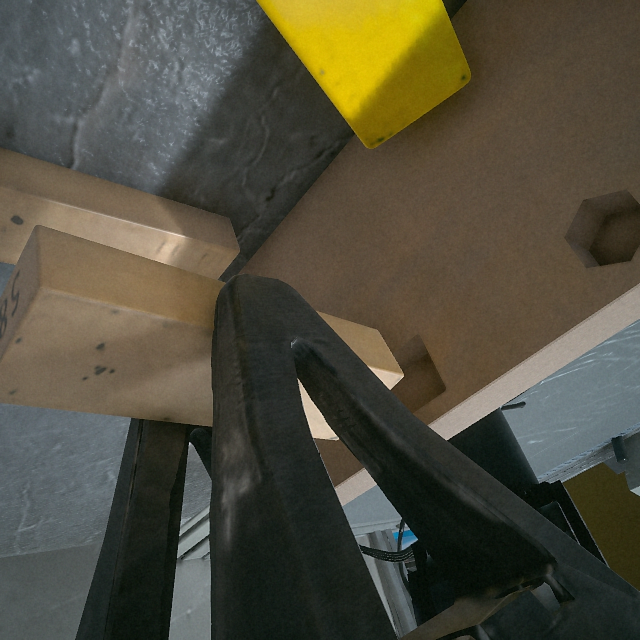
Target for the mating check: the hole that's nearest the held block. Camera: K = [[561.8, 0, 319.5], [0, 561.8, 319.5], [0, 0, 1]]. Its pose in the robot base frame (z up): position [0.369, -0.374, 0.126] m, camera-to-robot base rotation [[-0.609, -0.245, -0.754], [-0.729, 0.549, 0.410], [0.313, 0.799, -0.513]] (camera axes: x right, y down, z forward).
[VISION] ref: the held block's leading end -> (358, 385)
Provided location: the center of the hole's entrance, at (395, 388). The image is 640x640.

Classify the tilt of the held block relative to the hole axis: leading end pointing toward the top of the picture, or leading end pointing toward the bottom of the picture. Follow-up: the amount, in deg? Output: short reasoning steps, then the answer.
Leading end at (358, 385)
50 mm back along its center line: (162, 344)
If it were straight, that would be at (159, 368)
The difference has a component of 24.0 px toward the top of the picture
At about 5.74 px/mm, that's 24.0 / 5.74 = 4.2 mm
Its tail end leans asin(4.2 / 50) = 5° that way, so its leading end points toward the bottom of the picture
Answer: down, 5°
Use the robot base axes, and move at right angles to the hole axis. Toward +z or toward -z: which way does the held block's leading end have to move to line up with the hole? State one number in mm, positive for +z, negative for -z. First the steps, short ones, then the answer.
Move toward the bottom of the picture ≈ -0.1 mm, along [-0.11, 0.56, 0.82]
Move further from the camera ≈ 0.3 mm, along [-0.16, 0.81, -0.57]
z: -0.1 × 0.82 + 0.3 × -0.57 = -0.3 mm
Answer: -0.3
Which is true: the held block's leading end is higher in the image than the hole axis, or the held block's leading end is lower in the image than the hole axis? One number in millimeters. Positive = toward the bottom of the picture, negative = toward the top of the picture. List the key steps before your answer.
Leading end at (358, 385), hole at (395, 388)
Gap along the axis ≈ 13.7 mm
Pushed straight in, it lands at (396, 388)
Its miss has a component of 0.6 px toward the bottom of the picture
Scale that way ≈ 4.03 px/mm
Offset = 0.6 / 4.03 = 0.1 mm
Answer: +0.1
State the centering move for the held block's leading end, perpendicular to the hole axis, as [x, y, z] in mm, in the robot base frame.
[0.0, 0.1, -0.3]
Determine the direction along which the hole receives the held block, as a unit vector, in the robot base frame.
[-0.98, -0.19, 0.00]
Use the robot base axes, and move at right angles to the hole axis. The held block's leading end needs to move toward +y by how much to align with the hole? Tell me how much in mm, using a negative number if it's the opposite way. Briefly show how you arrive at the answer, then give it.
Move toward the bottom of the picture ≈ -0.1 mm, along [-0.11, 0.56, 0.82]
Move further from the camera ≈ 0.3 mm, along [-0.16, 0.81, -0.57]
y: -0.1 × 0.56 + 0.3 × 0.81 = 0.2 mm
Answer: +0.2
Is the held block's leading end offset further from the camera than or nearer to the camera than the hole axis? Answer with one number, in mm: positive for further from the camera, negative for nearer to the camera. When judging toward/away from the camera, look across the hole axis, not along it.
-0.3
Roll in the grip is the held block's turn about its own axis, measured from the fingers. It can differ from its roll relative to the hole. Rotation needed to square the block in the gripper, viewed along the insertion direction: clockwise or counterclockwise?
Clockwise
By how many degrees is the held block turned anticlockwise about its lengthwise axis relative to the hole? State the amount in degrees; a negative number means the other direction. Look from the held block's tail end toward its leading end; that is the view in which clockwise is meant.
+9
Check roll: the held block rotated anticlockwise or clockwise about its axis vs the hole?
anticlockwise
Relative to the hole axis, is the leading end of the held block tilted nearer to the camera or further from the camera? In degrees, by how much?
0°
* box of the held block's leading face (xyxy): [317, 328, 406, 442]
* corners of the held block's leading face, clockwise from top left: (378, 328), (406, 376), (338, 442), (317, 393)
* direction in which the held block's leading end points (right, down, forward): [0.73, 0.22, 0.64]
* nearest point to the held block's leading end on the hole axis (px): (357, 384)
